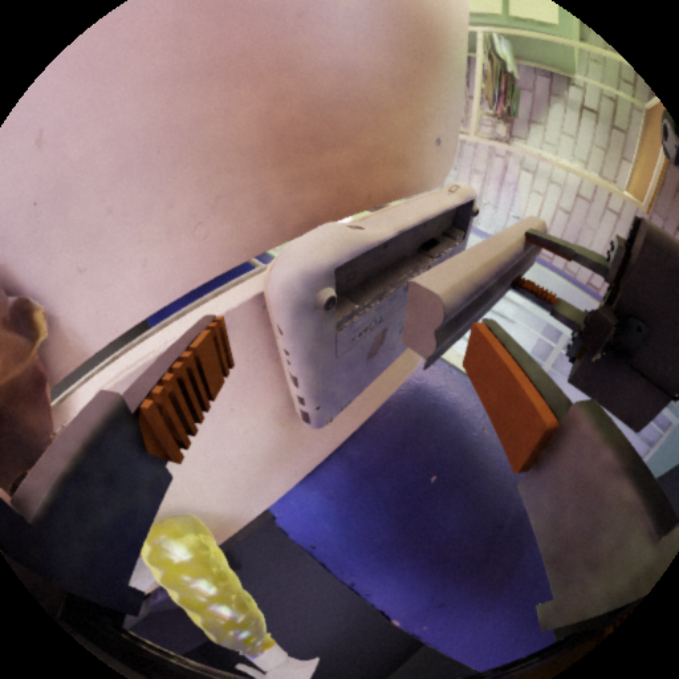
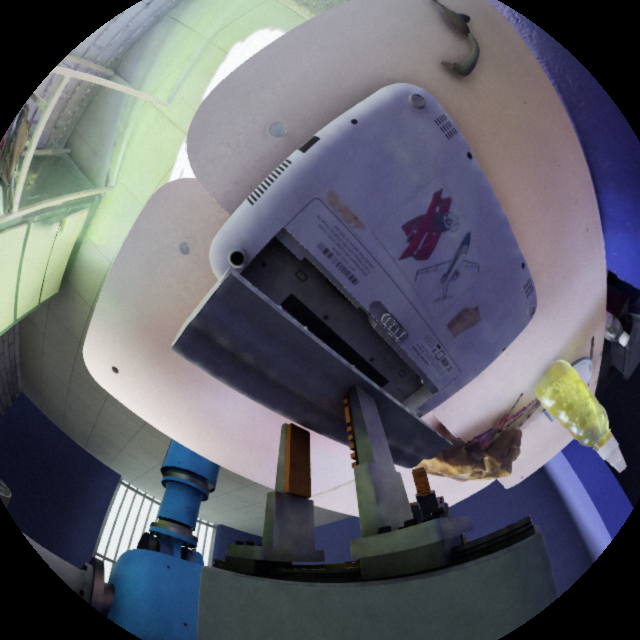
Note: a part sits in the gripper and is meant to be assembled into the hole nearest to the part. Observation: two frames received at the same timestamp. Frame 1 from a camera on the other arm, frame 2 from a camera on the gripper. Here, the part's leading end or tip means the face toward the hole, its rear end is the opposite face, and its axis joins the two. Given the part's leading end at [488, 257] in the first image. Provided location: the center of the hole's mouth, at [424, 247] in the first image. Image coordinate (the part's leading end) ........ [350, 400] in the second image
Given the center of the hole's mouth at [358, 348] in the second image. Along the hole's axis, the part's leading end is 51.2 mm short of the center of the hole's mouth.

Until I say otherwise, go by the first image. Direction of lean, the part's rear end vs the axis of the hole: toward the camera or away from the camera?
toward

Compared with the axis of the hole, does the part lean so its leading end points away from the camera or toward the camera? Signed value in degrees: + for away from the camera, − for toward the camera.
7

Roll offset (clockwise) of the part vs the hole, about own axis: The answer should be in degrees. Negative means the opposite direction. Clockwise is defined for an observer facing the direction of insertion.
1

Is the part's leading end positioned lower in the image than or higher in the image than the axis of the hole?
higher

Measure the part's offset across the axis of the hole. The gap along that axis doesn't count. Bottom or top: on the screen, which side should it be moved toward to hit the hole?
bottom
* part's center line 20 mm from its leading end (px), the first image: [512, 269]
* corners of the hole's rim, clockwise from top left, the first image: [333, 268], [474, 198], [464, 239], [335, 334]
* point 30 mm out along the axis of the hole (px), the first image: [456, 262]
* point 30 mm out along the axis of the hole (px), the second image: [366, 373]
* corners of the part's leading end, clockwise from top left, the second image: [230, 265], [437, 430], [398, 450], [183, 324]
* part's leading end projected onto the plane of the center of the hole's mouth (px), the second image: [340, 352]
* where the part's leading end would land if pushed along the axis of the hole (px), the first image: [431, 231]
